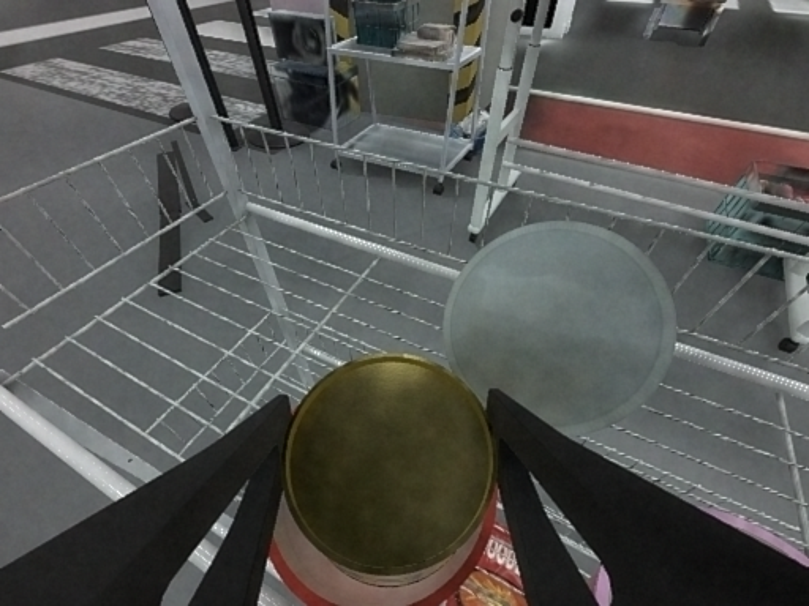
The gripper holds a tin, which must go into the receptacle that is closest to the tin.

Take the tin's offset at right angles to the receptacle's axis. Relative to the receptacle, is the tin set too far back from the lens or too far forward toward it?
Too far forward toward the lens, 8 mm.
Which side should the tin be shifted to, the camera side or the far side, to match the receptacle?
The far side, 8 mm.
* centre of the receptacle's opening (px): (379, 468)
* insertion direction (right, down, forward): [-0.01, 0.67, 0.74]
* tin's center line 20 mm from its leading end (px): (390, 464)
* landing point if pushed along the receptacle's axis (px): (391, 487)
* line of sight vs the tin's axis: 15.1°
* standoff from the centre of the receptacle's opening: 7 mm
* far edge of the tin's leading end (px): (381, 405)
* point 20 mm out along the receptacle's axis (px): (376, 450)
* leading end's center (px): (390, 482)
